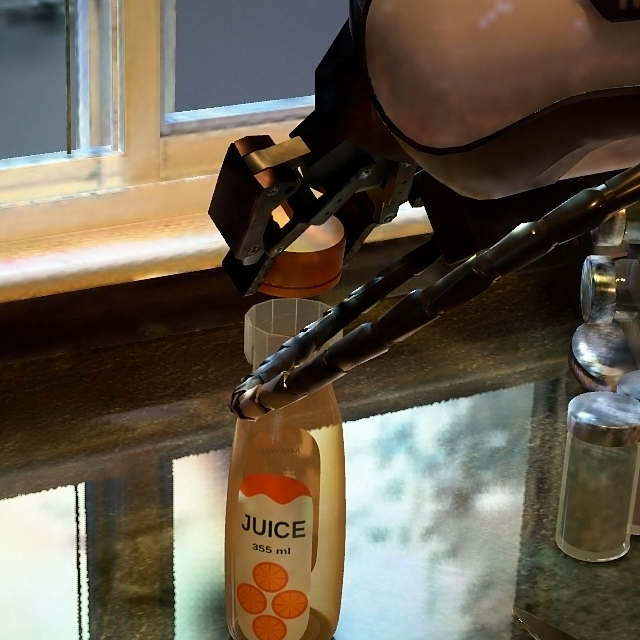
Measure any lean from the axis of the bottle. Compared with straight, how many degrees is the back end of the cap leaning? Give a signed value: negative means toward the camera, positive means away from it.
-7°
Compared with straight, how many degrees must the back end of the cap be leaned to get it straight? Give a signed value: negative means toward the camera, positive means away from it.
+7°
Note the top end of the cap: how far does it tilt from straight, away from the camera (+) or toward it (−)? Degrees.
-7°
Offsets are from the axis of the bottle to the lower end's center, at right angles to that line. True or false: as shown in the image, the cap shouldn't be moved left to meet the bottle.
True
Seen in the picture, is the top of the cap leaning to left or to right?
right
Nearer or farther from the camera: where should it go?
farther
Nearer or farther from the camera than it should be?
nearer
